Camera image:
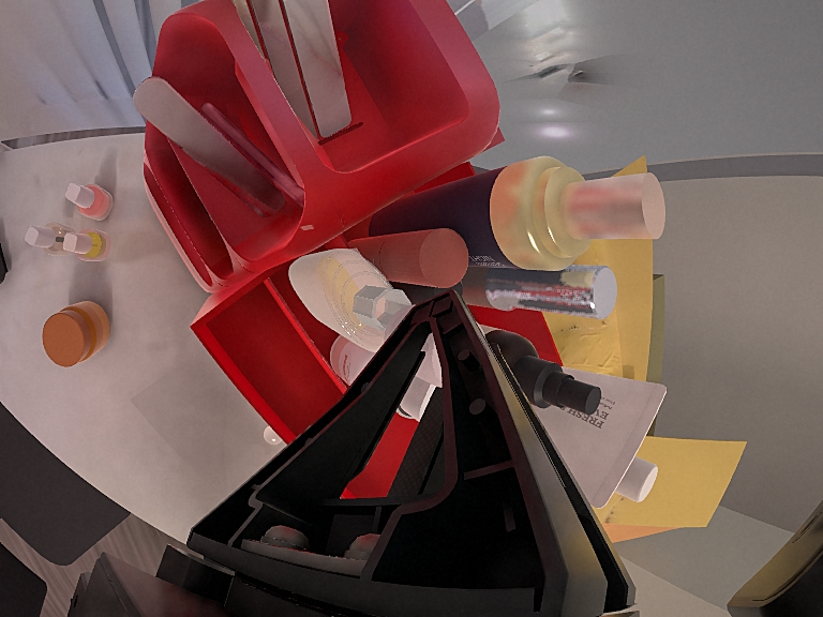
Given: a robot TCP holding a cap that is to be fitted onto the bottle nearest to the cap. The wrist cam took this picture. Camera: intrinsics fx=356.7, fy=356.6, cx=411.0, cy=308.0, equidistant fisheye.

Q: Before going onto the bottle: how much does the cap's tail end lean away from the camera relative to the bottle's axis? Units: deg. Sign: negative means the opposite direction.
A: 4
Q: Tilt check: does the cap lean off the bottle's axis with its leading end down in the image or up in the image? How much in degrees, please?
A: down, 2°
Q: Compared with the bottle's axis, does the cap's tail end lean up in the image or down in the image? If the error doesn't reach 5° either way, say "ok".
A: ok
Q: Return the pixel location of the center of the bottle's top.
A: (392,310)
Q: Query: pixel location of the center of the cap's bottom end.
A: (412,337)
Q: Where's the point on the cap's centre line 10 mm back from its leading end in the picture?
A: (431,343)
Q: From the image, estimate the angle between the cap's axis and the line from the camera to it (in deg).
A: 36°
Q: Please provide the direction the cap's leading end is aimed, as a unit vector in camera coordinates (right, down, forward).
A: [-0.55, -0.11, 0.83]
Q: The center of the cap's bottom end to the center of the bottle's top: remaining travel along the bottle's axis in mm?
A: 19 mm
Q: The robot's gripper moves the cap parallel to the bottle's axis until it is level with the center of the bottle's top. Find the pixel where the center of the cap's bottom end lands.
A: (387,327)
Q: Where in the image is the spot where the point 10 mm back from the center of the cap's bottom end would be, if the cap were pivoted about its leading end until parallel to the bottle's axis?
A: (429,344)
